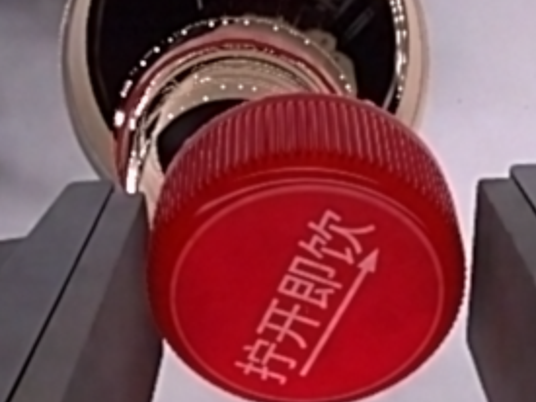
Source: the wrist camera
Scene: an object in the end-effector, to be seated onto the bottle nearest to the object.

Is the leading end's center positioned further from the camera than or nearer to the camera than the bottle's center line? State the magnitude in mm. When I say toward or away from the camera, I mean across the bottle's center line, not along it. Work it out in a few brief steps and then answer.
Leading end at [303, 228], bottle at [234, 196]
Gap along the axis ≈ 11.7 mm
Pushed straight on, it lands at [299, 189]
Its miss has a component of 7.1 px nearer to the camera
Scale that way ≈ 8.54 px/mm
Offset = 7.1 / 8.54 = 0.8 mm
Answer: Nearer, 0.8 mm
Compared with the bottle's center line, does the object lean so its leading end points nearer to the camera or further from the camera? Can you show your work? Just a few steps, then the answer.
If it were straight, the object would be seen about 21° from end-on
It's seen about 33° from end-on
Its tail end leans 33 - 21 = 12° further from the camera, so its leading end points nearer to the camera
Answer: Nearer
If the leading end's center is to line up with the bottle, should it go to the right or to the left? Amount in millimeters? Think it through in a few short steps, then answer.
Leading end at [303, 228], bottle at [234, 196]
Gap along the axis ≈ 11.7 mm
Pushed straight on, it lands at [299, 189]
Its miss has a component of 65.0 px to the right
Scale that way ≈ 8.87 px/mm
Offset = 65.0 / 8.87 = 7.3 mm
Answer: Left, 7.3 mm
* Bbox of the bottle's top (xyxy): [124, 83, 346, 296]
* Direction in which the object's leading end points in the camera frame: [0.00, -0.67, 0.75]
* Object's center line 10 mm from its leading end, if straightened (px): [306, 268]
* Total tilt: 12 degrees
